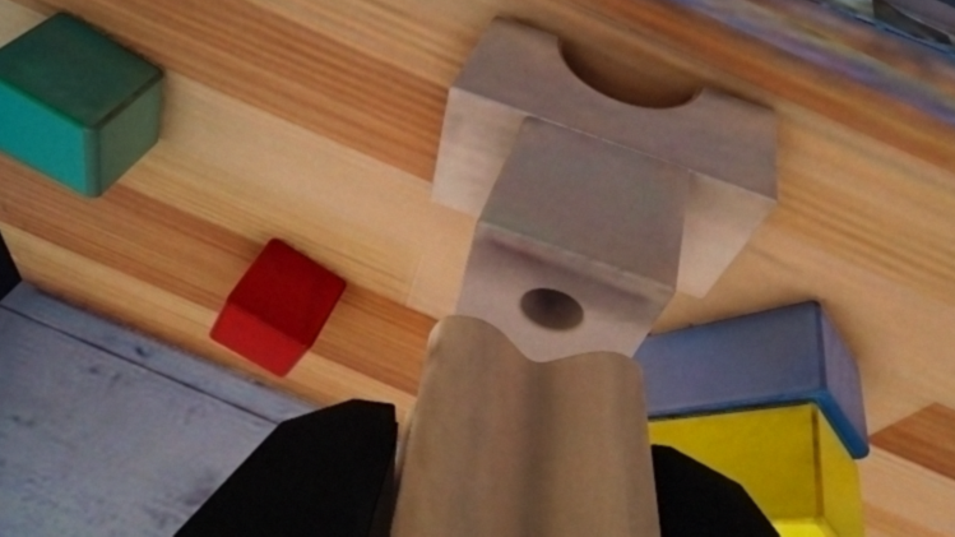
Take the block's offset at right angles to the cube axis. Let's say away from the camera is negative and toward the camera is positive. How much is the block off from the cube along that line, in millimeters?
+14 mm
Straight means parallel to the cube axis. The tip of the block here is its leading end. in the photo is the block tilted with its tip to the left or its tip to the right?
left
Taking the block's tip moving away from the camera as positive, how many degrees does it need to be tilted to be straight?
-6°
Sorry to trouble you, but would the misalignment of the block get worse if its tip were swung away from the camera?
Yes
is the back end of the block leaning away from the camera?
no
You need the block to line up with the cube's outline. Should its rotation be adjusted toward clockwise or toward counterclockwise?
It should be adjusted toward counterclockwise.
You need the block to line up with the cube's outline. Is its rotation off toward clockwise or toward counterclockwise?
It's off toward clockwise.
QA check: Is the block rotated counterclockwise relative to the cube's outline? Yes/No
No
